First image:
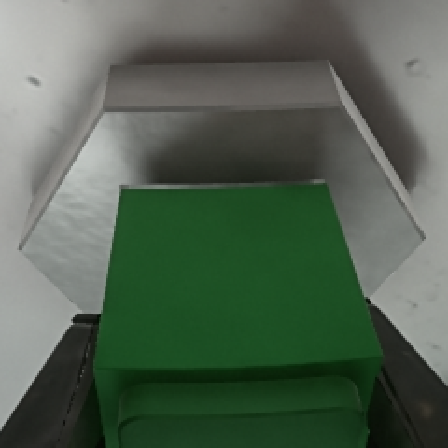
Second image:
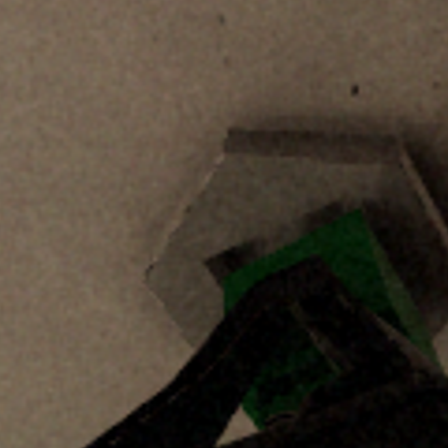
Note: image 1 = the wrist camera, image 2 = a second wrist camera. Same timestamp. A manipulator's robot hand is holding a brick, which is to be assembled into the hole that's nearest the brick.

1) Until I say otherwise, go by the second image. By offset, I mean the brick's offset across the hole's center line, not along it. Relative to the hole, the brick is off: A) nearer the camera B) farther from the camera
A
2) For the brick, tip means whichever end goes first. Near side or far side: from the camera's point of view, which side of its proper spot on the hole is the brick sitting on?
Near side
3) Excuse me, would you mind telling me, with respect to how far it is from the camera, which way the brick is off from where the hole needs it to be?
Too near the camera
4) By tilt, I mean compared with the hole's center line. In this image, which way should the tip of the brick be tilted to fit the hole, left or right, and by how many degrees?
Right, 6.8 degrees
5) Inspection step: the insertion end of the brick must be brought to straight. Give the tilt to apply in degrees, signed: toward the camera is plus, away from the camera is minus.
3.2°
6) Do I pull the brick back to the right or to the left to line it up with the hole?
left
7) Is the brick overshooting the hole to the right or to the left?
right
